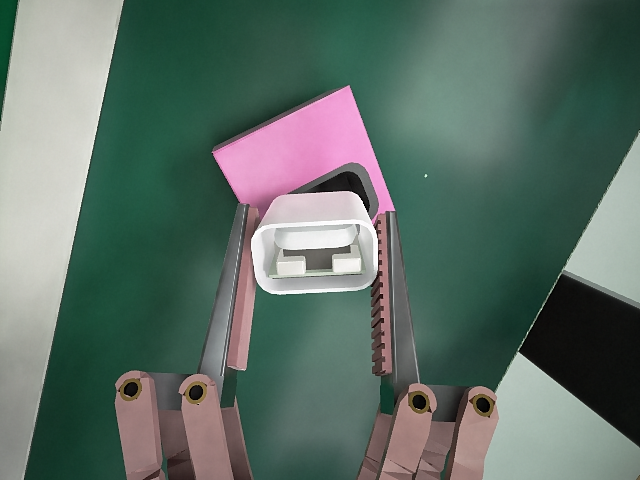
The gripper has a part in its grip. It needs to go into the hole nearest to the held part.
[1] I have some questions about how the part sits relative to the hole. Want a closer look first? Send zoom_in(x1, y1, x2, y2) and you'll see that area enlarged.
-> zoom_in(200, 90, 440, 330)
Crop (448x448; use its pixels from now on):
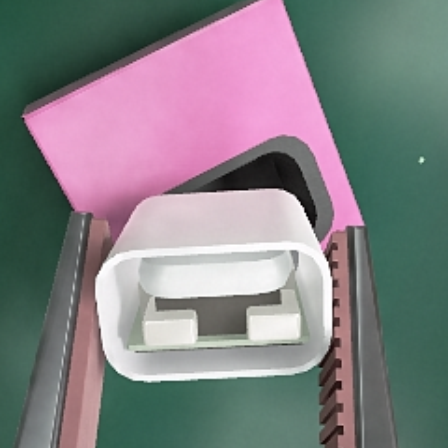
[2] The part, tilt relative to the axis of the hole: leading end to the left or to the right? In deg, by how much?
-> Right, 15.1 deg
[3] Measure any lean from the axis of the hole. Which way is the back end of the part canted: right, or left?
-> It's canted left.
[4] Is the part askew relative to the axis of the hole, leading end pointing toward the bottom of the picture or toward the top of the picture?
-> Up
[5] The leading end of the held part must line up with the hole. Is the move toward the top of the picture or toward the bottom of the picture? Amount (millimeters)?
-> Down, 1 mm
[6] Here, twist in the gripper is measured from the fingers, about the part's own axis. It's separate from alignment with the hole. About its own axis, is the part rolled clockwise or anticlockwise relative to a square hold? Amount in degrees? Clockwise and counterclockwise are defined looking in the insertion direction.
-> Anticlockwise, 6.4 deg
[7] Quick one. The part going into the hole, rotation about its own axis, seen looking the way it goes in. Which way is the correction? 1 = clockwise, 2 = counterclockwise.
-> 2
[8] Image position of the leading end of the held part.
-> (218, 241)
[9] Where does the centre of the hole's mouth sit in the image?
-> (238, 223)
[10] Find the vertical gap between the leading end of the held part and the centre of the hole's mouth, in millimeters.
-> 19 mm
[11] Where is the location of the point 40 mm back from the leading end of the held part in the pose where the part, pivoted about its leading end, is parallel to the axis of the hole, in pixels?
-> (268, 294)
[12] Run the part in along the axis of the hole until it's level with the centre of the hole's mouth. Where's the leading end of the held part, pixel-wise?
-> (201, 223)
